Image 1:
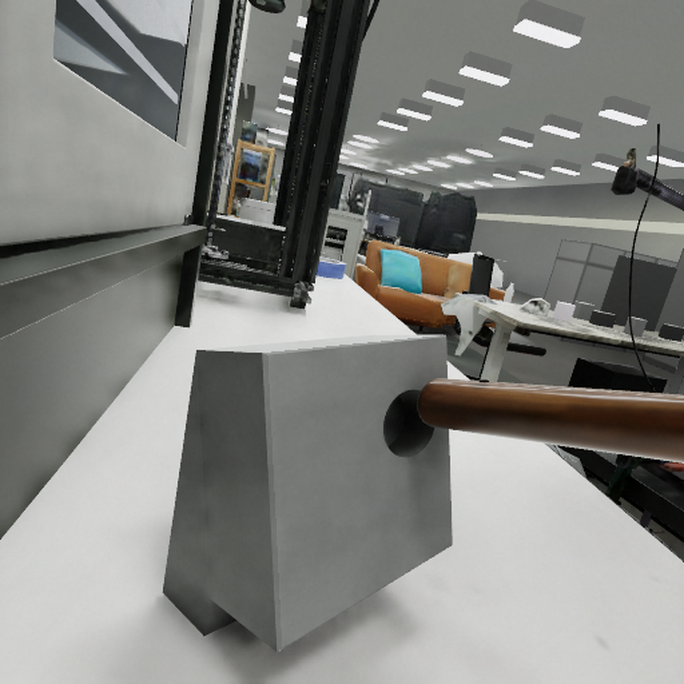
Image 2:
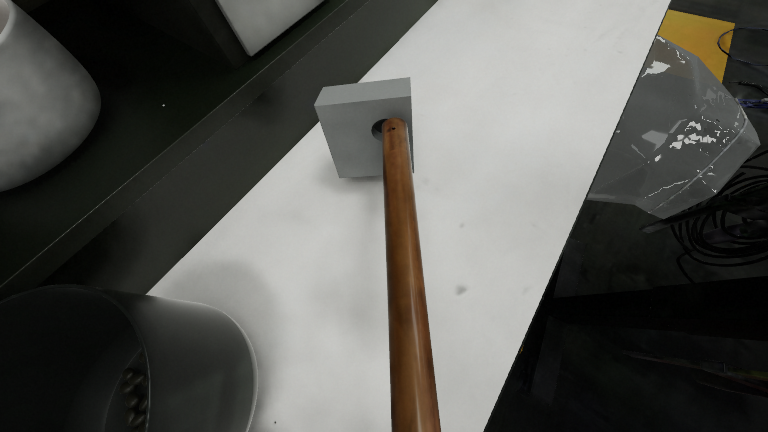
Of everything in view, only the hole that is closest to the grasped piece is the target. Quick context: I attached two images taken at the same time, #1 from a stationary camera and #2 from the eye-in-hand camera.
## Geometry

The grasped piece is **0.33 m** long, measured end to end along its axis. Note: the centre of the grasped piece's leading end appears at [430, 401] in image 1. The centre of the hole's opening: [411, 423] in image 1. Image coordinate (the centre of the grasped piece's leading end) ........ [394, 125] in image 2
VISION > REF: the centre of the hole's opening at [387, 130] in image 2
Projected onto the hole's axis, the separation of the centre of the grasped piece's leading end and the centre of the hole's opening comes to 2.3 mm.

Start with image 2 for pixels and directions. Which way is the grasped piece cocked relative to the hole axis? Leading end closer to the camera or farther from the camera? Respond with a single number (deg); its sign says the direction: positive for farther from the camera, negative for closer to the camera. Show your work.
Leading end at [394, 125]
50 mm back along its center line: [397, 174]
If it were straight, that would be at [392, 174]
The difference has a component of 0.5 px closer to the camera
At about 1.5 px/mm, that's 0.5 / 1.5 = 0.3 mm
Its tail end leans asin(0.3 / 50) = 0° that way
Final answer: 0

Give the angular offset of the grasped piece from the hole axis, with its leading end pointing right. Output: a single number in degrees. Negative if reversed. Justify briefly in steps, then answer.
Leading end at [394, 125]
50 mm back along its center line: [397, 174]
If it were straight, that would be at [392, 174]
The difference has a component of 5.4 px right
At about 1.92 px/mm, that's 5.4 / 1.92 = 2.8 mm
Its tail end leans asin(2.8 / 50) = 3° that way, so its leading end points left
Final answer: -3

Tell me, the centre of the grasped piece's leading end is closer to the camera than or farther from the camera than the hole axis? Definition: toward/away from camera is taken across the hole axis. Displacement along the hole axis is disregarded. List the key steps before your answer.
Image 2: leading end at [394, 125], hole at [387, 130]
Image 1: leading end at [430, 401], hole at [411, 423]
Let g be the gap along the axis, d the offset away from image 2's camera, and s the offset to the right in image 2
s ≈ 4.6 mm
In image 2 it looks -4.0 mm out along the axis: 0.5 g + 0.86 d - 0.02 s = -4.0
In image 1 it looks 4.2 mm out along the axis: 0.79 g + 0.08 d + 0.61 s = 4.2
Solving: g = 2.4 mm, d = -5.9 mm
Final answer: closer

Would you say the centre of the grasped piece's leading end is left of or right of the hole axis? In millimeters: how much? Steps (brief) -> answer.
Leading end at [394, 125], hole at [387, 130]
Gap along the axis ≈ 2.3 mm
Pushed straight in, it lands at [394, 123]
Its miss has a component of 6.9 px right
Scale that way ≈ 1.49 px/mm
Offset = 6.9 / 1.49 = 4.6 mm
Final answer: 4.6 mm right
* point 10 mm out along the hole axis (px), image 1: [443, 428]
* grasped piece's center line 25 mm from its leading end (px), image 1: [523, 412]
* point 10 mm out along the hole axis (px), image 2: [386, 139]
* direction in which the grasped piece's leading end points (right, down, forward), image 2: [-0.01, -0.76, 0.65]
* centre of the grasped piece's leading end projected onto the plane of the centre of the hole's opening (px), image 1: [423, 400]

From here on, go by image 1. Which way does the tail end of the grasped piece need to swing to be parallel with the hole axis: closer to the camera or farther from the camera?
closer

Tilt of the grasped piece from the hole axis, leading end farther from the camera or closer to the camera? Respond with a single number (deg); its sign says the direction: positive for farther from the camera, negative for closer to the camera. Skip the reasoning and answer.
-3

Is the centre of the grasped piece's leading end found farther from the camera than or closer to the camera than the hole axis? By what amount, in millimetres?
4.1 mm farther
